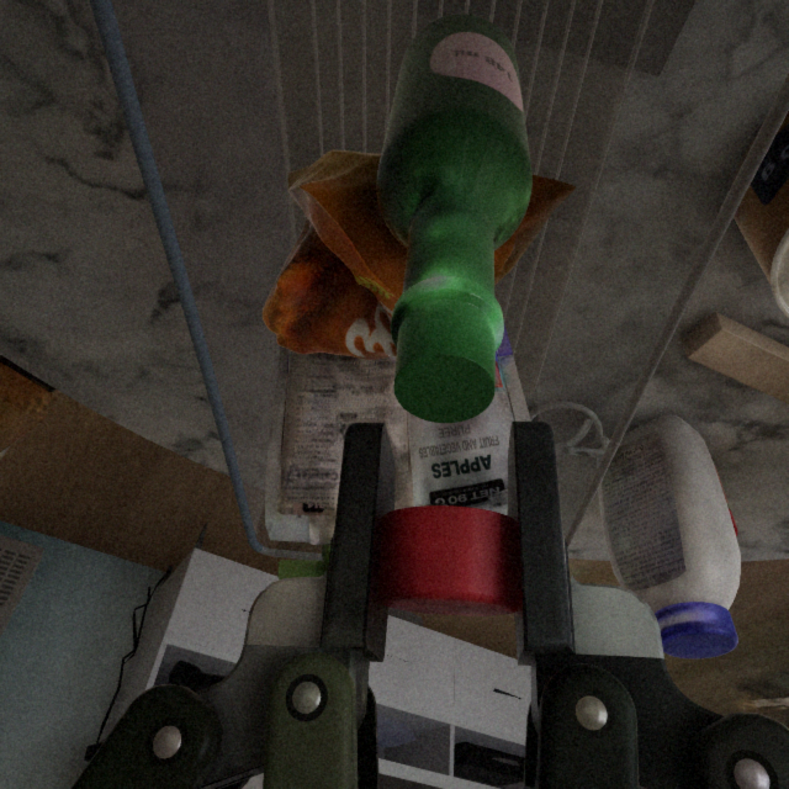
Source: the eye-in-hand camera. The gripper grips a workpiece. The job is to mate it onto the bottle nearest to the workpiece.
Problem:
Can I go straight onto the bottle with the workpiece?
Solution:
No. Swing the workpiece's tail end 17° toward the viewer, pivoting on its leading end. Shift the workpiece 1.9 mm to the left and 0.8 mm toward the viewer. Then push it straight on.
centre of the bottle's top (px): (443, 391)
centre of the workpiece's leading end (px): (448, 523)
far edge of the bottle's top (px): (442, 423)
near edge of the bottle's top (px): (444, 353)
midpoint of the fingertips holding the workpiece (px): (450, 443)
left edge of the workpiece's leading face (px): (380, 520)
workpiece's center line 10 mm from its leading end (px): (447, 582)
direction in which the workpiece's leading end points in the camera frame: [0.07, -0.90, 0.43]
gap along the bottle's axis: 30.9 mm
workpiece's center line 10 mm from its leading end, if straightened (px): (447, 577)
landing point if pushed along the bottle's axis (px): (453, 393)
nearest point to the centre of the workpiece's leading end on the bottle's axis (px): (437, 520)
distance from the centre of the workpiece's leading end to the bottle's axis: 2.1 mm
